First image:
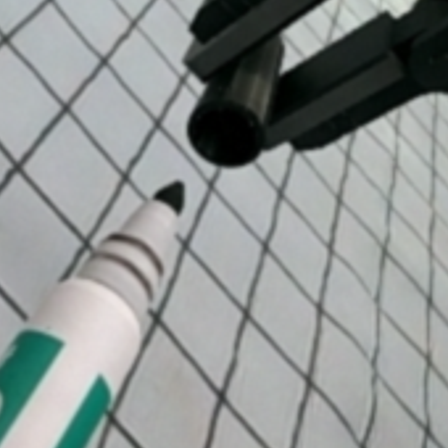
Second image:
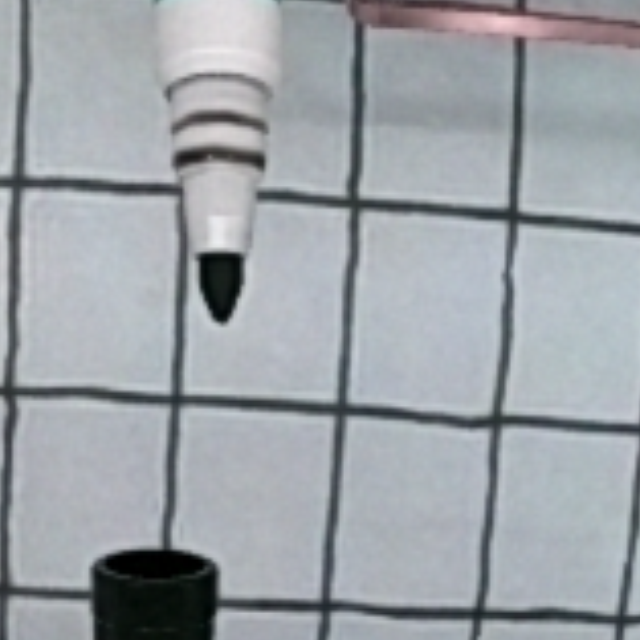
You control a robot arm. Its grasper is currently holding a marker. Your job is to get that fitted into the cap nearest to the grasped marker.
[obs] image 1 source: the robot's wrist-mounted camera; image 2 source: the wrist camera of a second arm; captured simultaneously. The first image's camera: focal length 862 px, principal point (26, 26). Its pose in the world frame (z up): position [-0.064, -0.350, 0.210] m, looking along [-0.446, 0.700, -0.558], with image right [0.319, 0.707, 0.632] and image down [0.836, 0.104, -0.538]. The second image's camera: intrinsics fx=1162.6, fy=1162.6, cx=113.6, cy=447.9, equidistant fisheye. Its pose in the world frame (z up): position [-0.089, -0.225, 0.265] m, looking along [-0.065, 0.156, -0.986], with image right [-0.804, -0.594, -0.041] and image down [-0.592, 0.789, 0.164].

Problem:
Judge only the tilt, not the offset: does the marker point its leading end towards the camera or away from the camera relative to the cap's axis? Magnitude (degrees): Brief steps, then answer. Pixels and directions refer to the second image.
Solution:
If it were straight, the marker would be seen about 86° from end-on
It's seen about 102° from end-on
Its back end leans 102 - 86 = 16° away from the camera, so its leading end points towards the camera
Answer: Towards, 16°
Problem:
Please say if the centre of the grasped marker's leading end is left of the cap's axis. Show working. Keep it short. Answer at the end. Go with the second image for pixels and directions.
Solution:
Leading end at (221, 323), cap at (154, 563)
Gap along the axis ≈ 30.3 mm
Pushed straight in, it lands at (215, 572)
Its miss has a component of 61.3 px right
Scale that way ≈ 8.1 px/mm
Offset = 61.3 / 8.1 = 7.6 mm
Answer: No
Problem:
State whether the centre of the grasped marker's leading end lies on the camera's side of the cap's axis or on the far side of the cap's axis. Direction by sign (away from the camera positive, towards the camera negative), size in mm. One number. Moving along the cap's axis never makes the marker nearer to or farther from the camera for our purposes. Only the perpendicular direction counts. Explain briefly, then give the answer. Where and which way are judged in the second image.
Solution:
The second image: leading end at (221, 323), cap at (154, 563)
The first image: leading end at (180, 183), cap at (224, 136)
Let g be the gap along the axis, d the offset away from the second image's camera, and s the offset to the right in the second image
s ≈ 7.6 mm
In the second image it looks 28.2 mm out along the axis: 0.96 g + 0.27 d - 0.01 s = 28.2
In the first image it looks -4.3 mm across the axis (right is positive): -0.56 d - 0.83 s = -4.3
Solving: g = 30.5 mm, d = -3.6 mm
Answer: -3.6
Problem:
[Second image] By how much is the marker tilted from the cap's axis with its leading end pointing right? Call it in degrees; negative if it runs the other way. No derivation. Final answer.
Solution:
1
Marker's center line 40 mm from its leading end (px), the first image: (64, 366)
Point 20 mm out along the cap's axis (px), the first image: (205, 190)
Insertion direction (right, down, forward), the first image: [0.37, -0.40, 0.84]
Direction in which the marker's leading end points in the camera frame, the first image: [0.54, -0.54, 0.65]
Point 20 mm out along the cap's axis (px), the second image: (156, 405)
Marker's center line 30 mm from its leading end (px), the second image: (218, 88)
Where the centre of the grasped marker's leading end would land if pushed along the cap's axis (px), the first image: (214, 100)
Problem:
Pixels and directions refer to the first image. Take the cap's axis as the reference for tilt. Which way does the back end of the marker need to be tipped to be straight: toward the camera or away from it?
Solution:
The back end needs to be tipped toward the camera.
